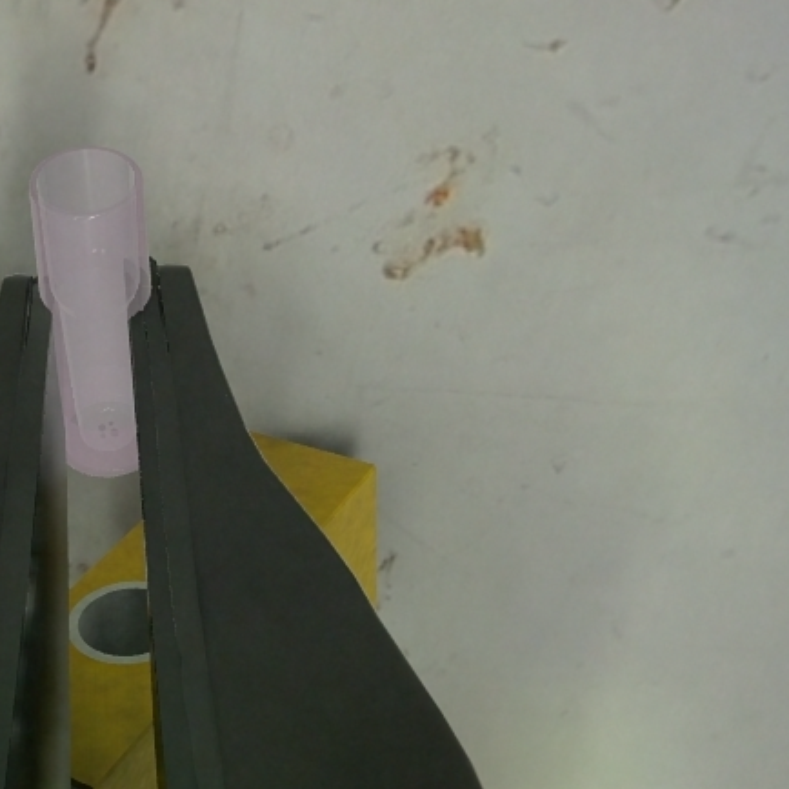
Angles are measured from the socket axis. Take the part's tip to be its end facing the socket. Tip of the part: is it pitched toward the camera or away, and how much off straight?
Away, 17°

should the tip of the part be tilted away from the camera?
no

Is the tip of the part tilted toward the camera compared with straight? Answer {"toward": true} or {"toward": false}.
{"toward": false}
